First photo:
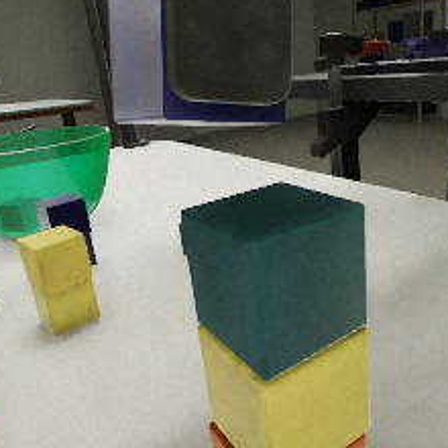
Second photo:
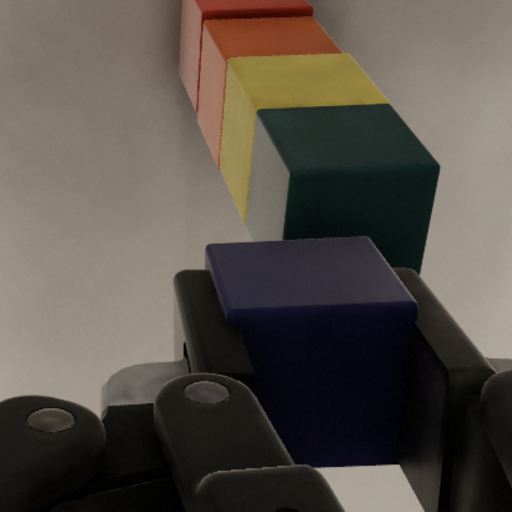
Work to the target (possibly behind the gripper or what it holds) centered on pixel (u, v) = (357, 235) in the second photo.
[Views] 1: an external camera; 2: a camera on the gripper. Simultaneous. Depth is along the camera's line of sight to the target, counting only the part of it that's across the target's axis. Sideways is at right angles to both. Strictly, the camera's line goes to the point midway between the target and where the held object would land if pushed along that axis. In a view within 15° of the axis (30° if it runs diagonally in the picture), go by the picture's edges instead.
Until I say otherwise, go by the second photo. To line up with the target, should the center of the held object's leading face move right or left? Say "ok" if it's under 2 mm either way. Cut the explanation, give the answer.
Right
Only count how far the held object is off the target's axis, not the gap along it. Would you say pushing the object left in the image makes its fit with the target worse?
Yes
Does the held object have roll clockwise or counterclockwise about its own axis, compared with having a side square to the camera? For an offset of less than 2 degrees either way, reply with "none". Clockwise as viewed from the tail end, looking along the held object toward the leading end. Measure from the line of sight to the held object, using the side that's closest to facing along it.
Clockwise
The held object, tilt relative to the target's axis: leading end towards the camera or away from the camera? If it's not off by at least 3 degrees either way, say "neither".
Away
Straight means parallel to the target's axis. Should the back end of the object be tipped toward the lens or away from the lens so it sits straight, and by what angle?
Away from the lens, 11°
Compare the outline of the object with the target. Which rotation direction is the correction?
Clockwise
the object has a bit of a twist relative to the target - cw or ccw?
ccw
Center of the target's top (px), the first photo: (268, 205)
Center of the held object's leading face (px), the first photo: (197, 123)
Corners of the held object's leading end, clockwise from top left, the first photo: (112, 123), (165, 120), (287, 124), (219, 126)
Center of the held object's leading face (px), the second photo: (285, 312)
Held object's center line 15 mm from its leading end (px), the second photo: (304, 356)
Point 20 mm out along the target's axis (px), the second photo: (397, 301)
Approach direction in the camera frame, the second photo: [-0.07, -0.52, 0.85]
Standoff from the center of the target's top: 15.1 mm
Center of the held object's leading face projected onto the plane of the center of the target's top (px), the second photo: (262, 262)
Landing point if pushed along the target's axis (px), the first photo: (207, 195)
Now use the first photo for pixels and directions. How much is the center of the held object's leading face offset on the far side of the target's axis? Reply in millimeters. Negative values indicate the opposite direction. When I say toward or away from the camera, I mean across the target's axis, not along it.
+11.5
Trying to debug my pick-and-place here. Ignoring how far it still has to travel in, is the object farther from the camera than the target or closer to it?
Farther
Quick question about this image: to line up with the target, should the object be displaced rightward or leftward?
It should be displaced rightward.
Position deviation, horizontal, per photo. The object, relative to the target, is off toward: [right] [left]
Left
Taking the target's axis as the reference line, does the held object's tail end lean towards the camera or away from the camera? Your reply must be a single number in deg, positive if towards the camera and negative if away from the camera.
-9
